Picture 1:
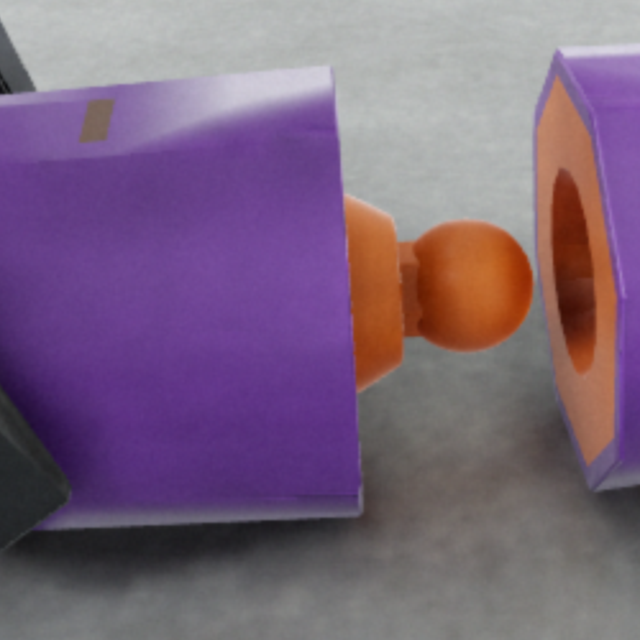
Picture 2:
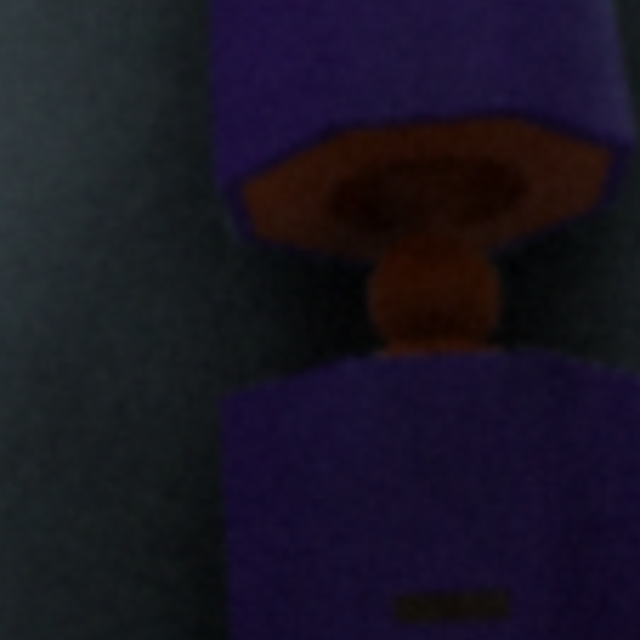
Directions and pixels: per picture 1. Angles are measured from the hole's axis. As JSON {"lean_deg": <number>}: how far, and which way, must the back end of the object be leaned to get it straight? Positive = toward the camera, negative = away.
{"lean_deg": 2}
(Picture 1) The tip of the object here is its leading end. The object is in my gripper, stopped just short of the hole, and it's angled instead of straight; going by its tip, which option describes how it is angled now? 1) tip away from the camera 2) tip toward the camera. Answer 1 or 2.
2
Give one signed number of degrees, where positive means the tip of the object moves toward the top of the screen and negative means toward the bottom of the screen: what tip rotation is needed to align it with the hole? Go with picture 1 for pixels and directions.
3
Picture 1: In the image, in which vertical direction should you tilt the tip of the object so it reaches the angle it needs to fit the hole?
Up
